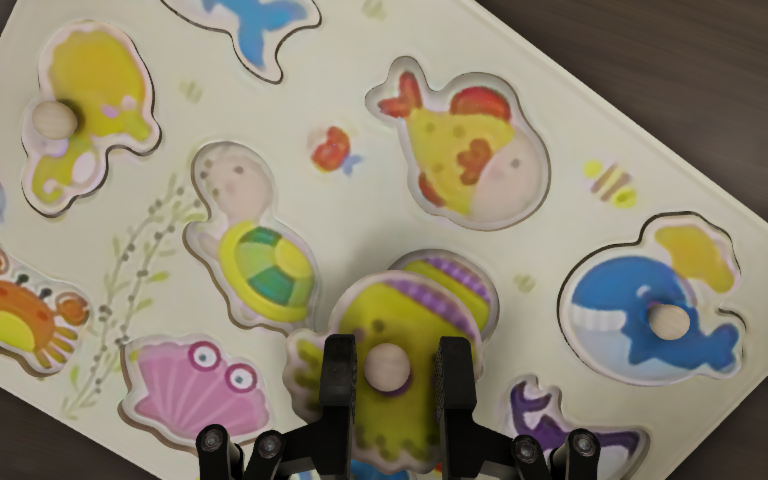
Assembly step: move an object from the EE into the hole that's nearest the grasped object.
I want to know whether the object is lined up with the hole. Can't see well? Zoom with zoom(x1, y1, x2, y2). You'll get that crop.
zoom(210, 110, 580, 480)
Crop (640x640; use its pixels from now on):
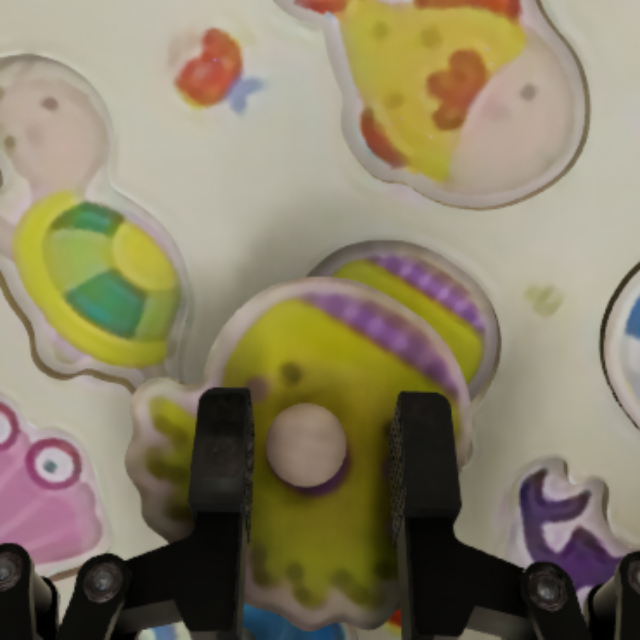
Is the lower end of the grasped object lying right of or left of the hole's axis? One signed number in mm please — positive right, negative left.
-13.7
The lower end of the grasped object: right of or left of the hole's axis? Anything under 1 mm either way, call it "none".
Left
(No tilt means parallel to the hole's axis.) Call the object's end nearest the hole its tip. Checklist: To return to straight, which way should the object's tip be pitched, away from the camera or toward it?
The tip should be pitched 20.5° toward the camera.
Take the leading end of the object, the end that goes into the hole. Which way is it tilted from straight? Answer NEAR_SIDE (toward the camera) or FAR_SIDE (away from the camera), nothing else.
FAR_SIDE
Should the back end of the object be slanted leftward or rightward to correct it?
It should be slanted leftward.
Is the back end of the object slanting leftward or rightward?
It slants rightward.
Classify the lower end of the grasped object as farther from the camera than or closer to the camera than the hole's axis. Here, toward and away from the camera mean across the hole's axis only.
Closer
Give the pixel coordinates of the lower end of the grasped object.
(304, 453)
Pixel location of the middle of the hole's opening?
(369, 374)
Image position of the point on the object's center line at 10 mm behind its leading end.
(304, 462)
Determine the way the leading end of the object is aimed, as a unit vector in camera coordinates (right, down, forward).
[0.00, 0.13, 0.99]
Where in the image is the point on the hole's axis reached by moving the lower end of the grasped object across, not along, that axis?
(384, 468)
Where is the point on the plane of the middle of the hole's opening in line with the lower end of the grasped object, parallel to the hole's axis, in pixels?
(306, 361)
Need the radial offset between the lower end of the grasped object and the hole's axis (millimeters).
14.3
